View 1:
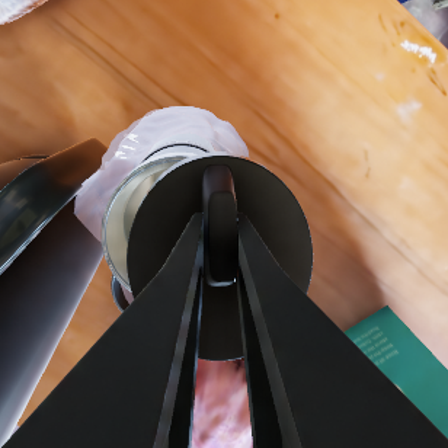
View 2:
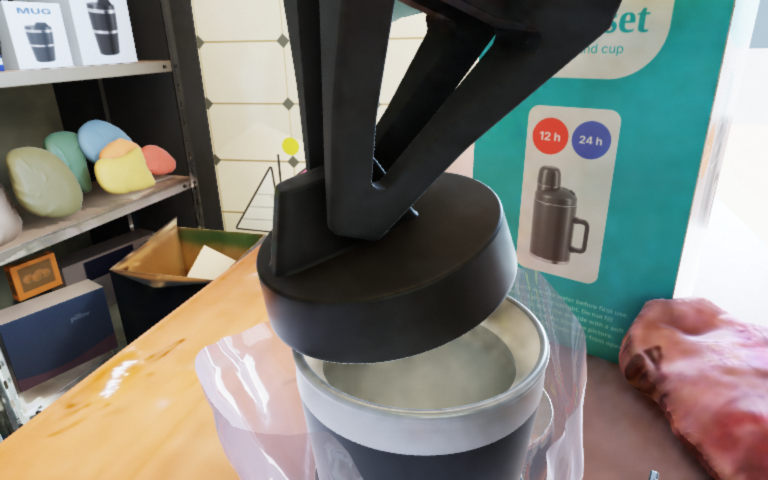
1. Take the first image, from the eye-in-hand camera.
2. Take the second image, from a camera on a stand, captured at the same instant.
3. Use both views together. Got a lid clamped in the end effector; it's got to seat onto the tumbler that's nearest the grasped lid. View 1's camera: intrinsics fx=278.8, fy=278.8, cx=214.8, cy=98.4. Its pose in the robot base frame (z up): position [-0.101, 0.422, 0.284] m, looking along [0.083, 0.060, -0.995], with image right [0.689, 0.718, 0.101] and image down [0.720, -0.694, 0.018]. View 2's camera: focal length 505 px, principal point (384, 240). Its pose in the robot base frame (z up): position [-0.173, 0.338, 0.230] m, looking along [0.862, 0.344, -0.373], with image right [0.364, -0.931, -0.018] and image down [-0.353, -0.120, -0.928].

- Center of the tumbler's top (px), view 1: (178, 231)
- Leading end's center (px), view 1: (218, 238)
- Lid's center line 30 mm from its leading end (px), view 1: (224, 262)
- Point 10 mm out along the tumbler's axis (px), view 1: (177, 243)
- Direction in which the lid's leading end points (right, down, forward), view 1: [-0.06, 0.23, 0.97]
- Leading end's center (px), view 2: (389, 273)
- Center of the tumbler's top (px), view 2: (418, 327)
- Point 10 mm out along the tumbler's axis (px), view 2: (418, 295)
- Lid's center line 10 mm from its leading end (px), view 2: (381, 245)
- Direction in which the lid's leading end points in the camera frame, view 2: [0.22, 0.84, 0.49]
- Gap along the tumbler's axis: 9.1 mm
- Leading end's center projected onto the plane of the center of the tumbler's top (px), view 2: (389, 300)
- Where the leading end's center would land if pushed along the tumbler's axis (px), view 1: (216, 228)
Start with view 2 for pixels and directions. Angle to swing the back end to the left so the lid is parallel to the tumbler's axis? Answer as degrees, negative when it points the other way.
-11.5
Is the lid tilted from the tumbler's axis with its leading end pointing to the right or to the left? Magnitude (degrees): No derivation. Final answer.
Right, 11.5°
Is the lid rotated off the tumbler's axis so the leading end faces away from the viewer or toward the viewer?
Away
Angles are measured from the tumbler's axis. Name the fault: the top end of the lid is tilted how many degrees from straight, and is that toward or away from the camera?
8.6 degrees toward the camera
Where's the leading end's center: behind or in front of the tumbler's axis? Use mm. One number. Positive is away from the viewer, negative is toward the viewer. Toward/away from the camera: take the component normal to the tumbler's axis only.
15.4
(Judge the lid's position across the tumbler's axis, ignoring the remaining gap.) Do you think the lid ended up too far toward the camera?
No
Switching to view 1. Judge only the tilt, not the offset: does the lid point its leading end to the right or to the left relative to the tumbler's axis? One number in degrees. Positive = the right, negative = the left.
1.3
